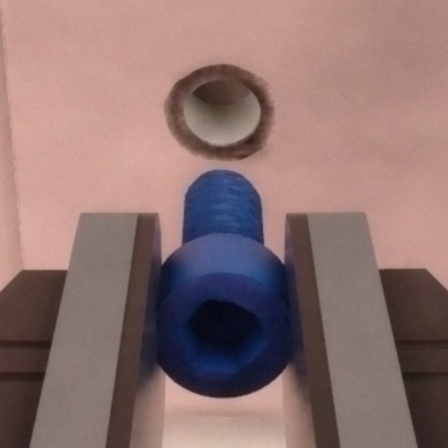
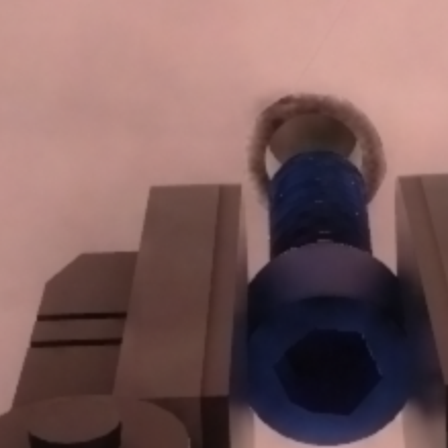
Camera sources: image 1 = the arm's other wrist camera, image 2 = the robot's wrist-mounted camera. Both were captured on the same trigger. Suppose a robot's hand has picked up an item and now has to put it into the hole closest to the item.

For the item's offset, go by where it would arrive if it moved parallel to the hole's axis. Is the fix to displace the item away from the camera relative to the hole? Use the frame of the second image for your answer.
Yes
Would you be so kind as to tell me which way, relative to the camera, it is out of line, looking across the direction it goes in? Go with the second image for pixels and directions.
Toward the camera
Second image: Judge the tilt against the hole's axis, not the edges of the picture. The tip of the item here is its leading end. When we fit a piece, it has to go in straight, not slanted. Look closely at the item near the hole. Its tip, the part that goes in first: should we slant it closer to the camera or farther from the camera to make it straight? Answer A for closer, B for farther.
B
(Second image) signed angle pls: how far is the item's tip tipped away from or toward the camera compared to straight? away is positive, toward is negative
-9.7°
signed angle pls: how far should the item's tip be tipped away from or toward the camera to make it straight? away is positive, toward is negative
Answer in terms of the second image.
+9.7°
